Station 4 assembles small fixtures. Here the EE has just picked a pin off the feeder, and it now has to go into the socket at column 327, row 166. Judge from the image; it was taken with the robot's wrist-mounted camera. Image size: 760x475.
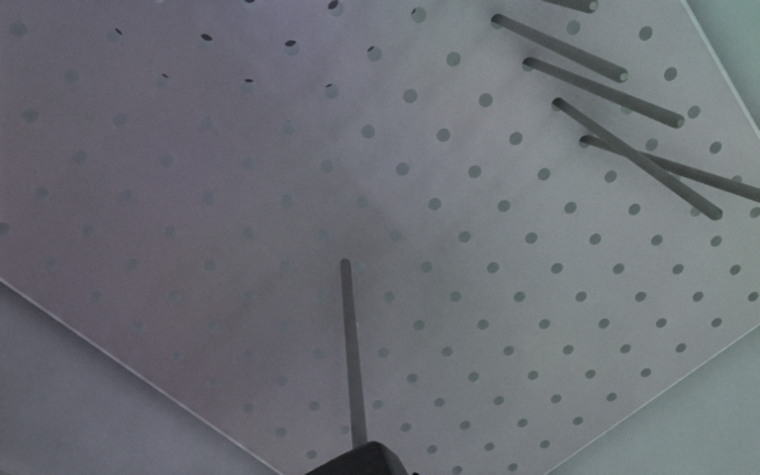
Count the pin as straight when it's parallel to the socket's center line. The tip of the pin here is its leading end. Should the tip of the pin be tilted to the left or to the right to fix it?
The tip should be tilted to the left.
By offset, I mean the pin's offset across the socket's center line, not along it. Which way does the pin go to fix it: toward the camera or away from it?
Toward the camera, 9 mm.
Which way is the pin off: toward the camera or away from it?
Away from the camera, 9 mm.
